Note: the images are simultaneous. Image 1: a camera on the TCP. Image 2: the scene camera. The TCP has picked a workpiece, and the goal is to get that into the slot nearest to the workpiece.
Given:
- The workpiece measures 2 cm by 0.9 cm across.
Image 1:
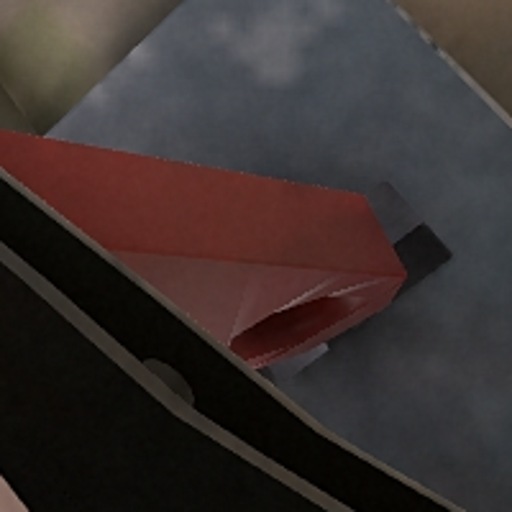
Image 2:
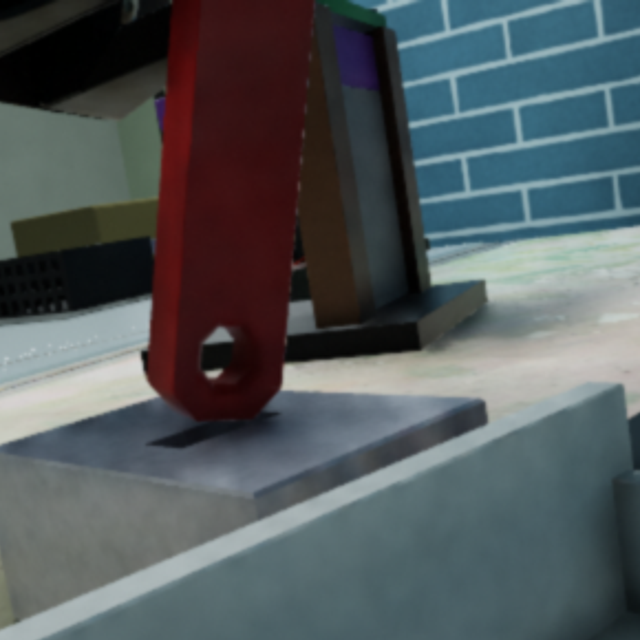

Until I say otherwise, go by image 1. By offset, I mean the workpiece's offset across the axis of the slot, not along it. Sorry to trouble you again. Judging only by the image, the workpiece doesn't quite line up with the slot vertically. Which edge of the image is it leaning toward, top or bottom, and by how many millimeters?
Bottom, 0.7 mm
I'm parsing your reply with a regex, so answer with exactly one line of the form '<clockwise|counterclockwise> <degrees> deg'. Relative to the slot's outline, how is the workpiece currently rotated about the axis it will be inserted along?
clockwise 10 deg
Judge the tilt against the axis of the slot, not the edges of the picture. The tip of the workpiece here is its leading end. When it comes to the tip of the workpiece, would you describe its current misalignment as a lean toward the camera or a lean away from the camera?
Toward
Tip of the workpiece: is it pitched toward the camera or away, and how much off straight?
Toward, 14°
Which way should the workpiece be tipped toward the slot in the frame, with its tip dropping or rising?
dropping
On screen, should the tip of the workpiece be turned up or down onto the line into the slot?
down
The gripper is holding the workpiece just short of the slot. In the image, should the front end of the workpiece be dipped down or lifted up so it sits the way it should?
down
